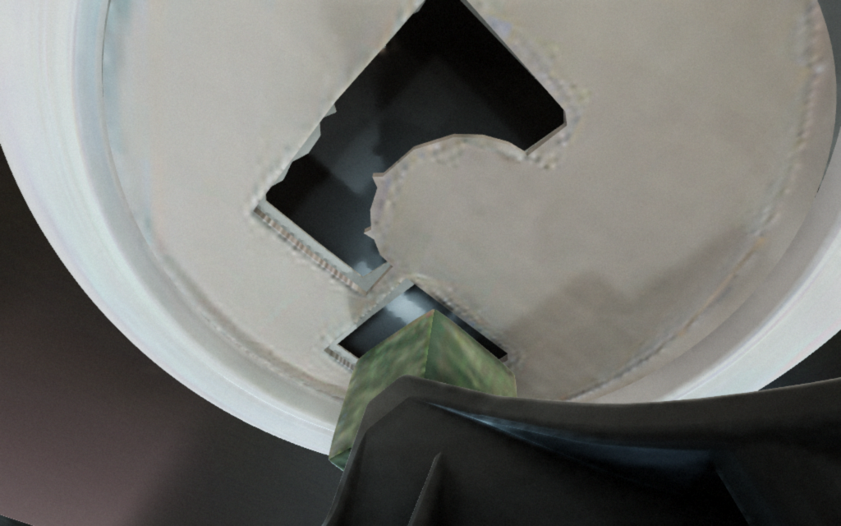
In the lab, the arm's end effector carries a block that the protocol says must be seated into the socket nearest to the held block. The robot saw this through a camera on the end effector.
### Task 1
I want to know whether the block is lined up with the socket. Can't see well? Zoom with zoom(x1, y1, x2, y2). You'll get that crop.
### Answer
zoom(280, 120, 650, 490)
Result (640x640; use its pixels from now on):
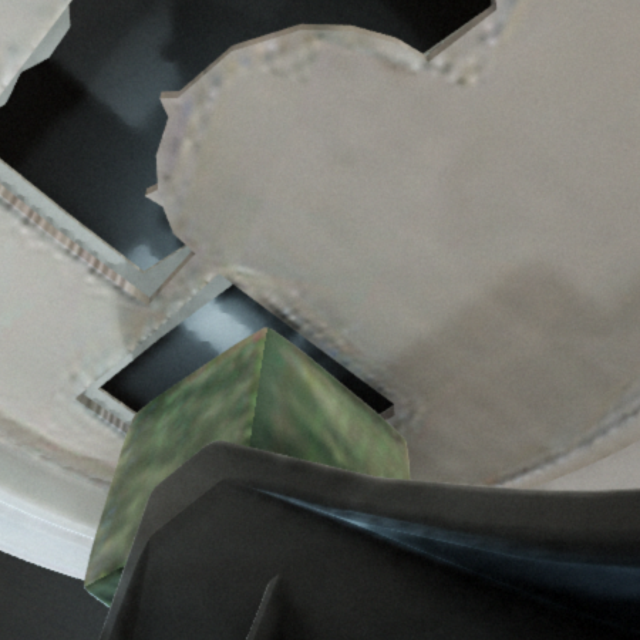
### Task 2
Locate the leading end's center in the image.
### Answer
(268, 424)
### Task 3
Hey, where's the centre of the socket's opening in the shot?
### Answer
(236, 406)
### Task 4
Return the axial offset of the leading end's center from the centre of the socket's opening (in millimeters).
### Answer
4.1 mm
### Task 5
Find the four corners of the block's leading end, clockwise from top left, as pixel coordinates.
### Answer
(129, 411), (268, 317), (412, 437), (268, 511)
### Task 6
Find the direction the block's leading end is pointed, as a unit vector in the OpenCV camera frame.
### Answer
[0.12, -0.60, 0.79]
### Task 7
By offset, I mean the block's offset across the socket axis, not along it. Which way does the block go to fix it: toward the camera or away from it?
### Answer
Away from the camera, 0.9 mm.
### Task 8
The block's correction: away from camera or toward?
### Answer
Away from the camera.
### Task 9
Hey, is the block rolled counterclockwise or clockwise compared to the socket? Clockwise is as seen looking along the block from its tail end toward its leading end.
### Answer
clockwise
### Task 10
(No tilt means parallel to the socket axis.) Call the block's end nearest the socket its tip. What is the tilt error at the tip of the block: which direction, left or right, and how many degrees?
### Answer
Right, 4°
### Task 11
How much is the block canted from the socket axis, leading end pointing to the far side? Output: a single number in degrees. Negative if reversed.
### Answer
-2
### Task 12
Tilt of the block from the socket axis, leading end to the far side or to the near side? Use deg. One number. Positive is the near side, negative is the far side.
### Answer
2
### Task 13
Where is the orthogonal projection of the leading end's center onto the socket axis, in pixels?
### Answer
(234, 426)
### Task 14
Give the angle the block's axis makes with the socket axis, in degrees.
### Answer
5°
